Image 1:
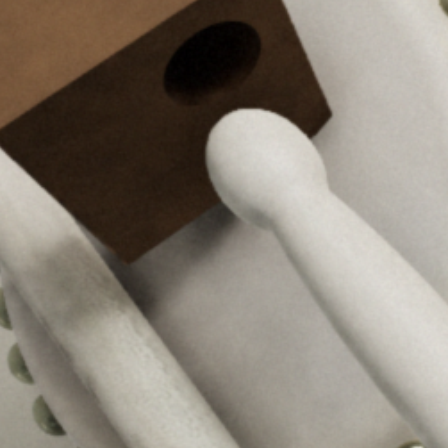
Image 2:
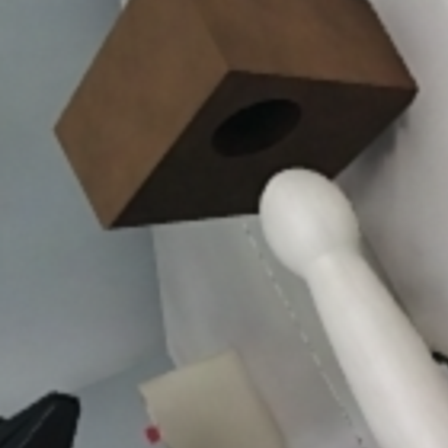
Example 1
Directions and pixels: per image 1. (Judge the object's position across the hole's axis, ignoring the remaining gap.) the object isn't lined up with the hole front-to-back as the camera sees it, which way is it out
back, away from the camera

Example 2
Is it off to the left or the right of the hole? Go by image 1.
left
